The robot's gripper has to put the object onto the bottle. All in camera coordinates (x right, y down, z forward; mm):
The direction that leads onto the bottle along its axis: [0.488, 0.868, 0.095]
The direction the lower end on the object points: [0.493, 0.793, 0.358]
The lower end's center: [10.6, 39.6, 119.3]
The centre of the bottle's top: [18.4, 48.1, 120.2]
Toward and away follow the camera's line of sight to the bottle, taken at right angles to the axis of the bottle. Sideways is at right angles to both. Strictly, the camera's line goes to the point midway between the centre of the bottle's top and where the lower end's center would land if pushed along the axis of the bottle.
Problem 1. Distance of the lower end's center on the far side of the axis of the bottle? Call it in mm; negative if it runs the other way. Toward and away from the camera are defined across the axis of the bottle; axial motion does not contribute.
0.4
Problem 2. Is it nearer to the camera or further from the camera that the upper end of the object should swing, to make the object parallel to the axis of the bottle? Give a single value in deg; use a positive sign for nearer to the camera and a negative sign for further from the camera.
-15
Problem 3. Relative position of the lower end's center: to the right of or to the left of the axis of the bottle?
Left
